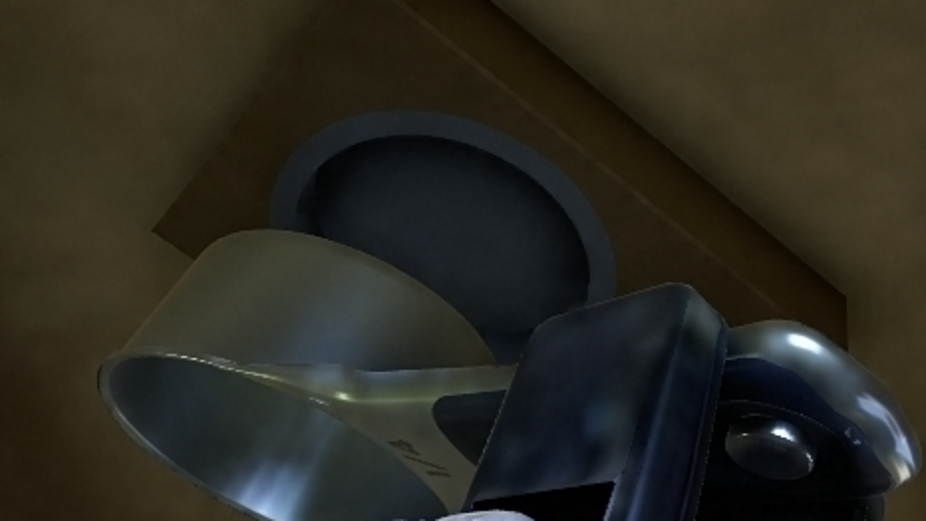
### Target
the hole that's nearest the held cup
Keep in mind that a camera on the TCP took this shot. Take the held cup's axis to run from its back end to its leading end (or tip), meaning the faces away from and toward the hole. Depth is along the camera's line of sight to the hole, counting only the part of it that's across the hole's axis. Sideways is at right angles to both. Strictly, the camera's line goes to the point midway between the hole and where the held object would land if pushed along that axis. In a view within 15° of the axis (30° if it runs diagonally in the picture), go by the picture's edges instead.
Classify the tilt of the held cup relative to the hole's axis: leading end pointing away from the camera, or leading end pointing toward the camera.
toward
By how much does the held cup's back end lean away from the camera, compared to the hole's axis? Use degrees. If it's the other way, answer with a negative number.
15
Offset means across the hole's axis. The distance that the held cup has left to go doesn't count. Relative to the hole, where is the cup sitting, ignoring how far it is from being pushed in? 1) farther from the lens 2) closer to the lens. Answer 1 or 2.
2
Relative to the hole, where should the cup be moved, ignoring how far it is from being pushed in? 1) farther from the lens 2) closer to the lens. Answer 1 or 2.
1
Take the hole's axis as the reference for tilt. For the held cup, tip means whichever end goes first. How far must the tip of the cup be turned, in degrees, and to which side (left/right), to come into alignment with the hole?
3 degrees, left
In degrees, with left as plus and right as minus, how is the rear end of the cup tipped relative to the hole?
+3°
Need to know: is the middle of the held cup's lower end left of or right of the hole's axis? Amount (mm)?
left, 8.6 mm
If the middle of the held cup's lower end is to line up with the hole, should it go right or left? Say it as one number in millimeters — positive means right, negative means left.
8.6
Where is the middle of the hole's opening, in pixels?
[440, 261]
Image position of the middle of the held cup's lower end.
[353, 330]
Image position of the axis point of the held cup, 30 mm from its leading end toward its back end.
[263, 495]
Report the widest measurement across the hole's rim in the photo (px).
306 px
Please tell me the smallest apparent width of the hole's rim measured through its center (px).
220 px
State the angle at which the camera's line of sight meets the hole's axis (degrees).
44°
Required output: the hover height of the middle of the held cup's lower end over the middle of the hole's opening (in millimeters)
27.1 mm
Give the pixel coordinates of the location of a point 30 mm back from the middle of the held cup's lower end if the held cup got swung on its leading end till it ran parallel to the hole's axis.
[281, 476]
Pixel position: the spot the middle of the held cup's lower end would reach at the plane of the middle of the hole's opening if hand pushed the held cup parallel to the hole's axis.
[404, 229]
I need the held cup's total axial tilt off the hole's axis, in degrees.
16°
